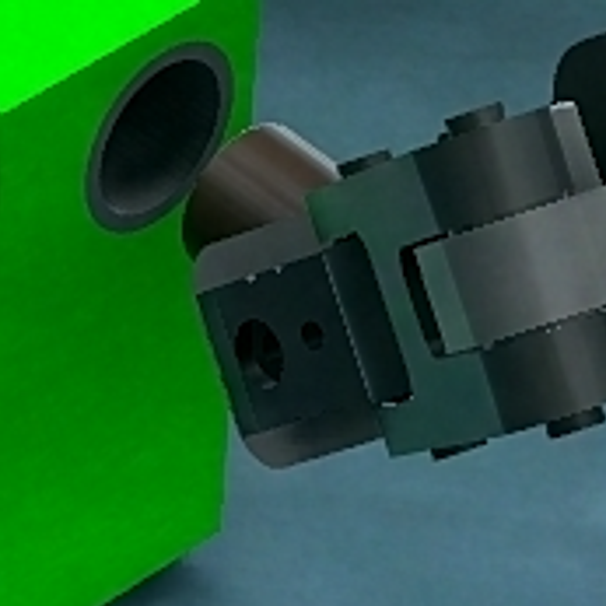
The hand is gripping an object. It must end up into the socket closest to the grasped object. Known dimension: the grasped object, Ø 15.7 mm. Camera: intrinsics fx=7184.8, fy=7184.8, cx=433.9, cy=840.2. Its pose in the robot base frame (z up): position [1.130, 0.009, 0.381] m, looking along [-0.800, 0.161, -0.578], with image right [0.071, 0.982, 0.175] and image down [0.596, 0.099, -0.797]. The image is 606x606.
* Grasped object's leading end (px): (241, 195)
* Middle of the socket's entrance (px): (160, 137)
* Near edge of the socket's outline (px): (120, 112)
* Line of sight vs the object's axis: 55.1°
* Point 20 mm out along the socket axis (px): (311, 232)
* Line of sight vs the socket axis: 57.8°
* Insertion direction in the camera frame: [-0.74, -0.50, 0.46]
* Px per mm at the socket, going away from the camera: 5.5
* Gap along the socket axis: 10.8 mm
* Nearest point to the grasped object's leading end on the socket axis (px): (241, 188)
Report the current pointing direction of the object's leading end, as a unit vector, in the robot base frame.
[-0.77, -0.64, 0.00]
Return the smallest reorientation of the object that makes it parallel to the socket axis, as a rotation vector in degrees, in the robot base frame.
[0, 0, 4]
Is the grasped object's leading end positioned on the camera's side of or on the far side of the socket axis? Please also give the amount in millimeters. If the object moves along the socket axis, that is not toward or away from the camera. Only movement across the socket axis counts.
Far side, 0.7 mm
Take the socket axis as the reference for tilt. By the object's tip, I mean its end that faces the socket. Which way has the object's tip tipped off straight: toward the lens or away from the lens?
Away from the lens, by 3.5°.
